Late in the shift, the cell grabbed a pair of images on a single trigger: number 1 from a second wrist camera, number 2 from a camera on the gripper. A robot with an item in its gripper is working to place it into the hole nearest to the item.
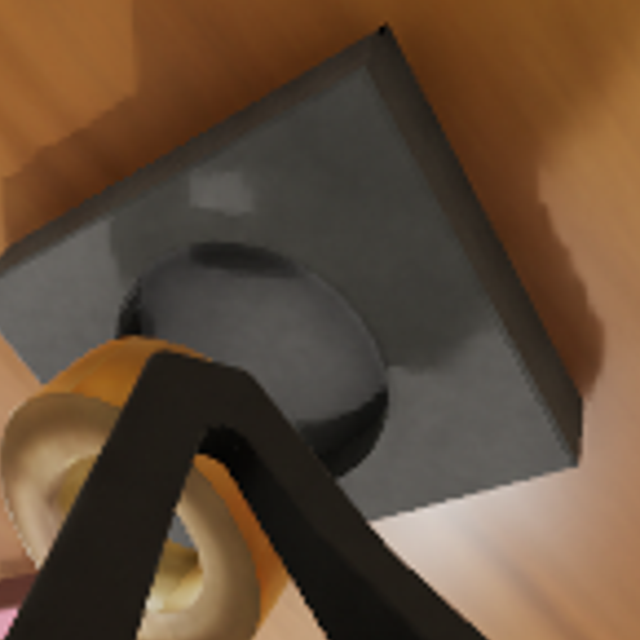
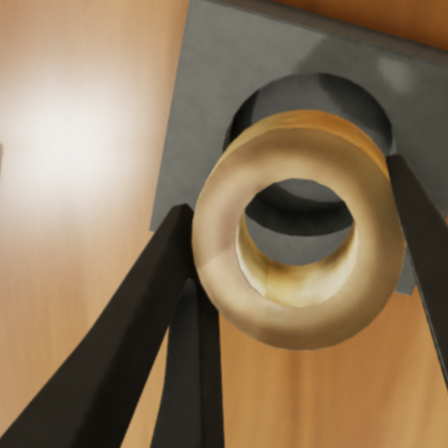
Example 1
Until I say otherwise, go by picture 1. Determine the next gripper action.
Tilt the item's tail end 12° to the right, pivoting on its leading end. Move the item 2.6 mm to the right. Then push it straight in.
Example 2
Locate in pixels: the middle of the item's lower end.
[180, 478]
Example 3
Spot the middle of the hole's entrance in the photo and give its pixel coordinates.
[247, 378]
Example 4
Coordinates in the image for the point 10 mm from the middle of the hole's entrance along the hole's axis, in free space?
[230, 413]
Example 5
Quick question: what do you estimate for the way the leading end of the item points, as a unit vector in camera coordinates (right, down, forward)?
[0.47, -0.53, 0.71]
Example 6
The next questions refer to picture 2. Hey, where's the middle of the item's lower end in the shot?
[298, 211]
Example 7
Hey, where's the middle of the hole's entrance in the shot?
[307, 160]
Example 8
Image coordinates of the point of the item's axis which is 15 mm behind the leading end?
[289, 239]
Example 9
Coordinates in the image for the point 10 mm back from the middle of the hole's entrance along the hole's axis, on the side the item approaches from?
[305, 178]
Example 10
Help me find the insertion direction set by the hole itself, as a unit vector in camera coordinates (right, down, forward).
[0.04, -0.40, 0.92]
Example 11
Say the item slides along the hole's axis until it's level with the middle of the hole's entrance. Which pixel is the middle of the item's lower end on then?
[306, 151]
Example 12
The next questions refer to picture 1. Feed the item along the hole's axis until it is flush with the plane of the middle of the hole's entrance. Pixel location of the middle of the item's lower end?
[235, 368]
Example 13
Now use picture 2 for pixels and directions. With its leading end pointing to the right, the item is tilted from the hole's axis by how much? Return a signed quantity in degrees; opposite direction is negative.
+4
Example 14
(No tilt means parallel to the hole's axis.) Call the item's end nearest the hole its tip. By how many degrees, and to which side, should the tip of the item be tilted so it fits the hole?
4° to the left
